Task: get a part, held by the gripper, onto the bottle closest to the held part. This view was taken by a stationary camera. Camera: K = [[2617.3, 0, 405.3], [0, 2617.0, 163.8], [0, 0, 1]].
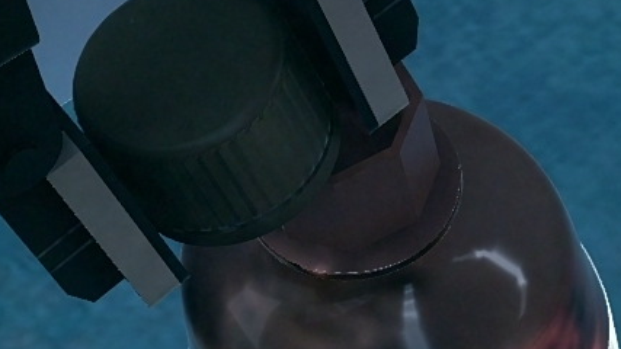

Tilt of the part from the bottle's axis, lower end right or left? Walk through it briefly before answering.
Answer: Lower end at (231, 150)
10 mm back along its center line: (204, 106)
If it were straight, that would be at (214, 105)
The difference has a component of 10.5 px left
At about 7.83 px/mm, that's 10.5 / 7.83 = 1.3 mm
Its top leans asin(1.3 / 10) = 7° that way, so its lower end points right
So: Right
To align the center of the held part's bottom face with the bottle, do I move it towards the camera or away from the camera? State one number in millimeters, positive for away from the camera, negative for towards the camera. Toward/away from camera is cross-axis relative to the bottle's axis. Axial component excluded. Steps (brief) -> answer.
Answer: Lower end at (231, 150), bottle at (329, 107)
Gap along the axis ≈ 4.4 mm
Pushed straight on, it lands at (239, 169)
Its miss has a component of 29.3 px towards the camera
Scale that way ≈ 5.96 px/mm
Offset = 29.3 / 5.96 = 4.9 mm
So: 4.9
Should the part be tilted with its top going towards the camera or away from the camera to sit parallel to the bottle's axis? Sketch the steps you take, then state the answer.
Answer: If it were straight, the part would be seen about 38° from end-on
It's seen about 41° from end-on
Its top leans 41 - 38 = 3° away from the camera, so its lower end points towards the camera
So: Towards
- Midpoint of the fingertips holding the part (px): (226, 139)
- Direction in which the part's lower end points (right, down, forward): [0.30, 0.55, 0.78]
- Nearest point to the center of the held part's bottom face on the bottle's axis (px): (323, 87)
